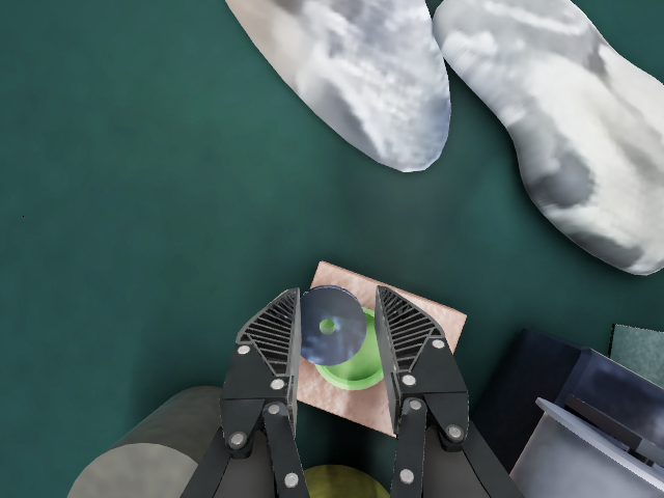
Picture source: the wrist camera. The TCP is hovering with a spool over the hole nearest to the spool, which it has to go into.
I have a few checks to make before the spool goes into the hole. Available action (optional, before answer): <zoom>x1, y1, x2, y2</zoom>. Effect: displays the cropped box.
<zoom>220, 170, 480, 430</zoom>
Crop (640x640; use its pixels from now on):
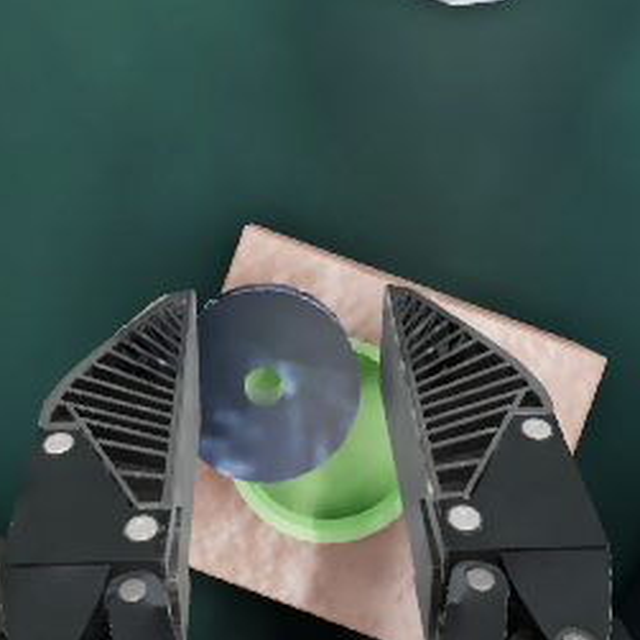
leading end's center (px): (266, 372)
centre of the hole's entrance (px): (327, 438)
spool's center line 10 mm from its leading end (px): (264, 382)
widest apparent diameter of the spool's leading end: 182 px
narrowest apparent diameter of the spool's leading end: 179 px
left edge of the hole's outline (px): (235, 438)
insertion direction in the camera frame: [0.04, 0.02, 1.00]
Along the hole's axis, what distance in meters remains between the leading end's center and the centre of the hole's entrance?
Unclear when looking along the axis: probably 0.0000 to 0.0150 m. A look from the side would settle it.
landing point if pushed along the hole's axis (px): (268, 363)
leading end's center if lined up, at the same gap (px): (328, 452)
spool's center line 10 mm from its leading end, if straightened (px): (263, 380)
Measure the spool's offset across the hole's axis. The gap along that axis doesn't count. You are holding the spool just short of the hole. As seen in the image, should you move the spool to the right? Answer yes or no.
Yes
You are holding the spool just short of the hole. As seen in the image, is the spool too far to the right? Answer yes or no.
No
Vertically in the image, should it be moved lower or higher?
Lower
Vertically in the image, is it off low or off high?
High
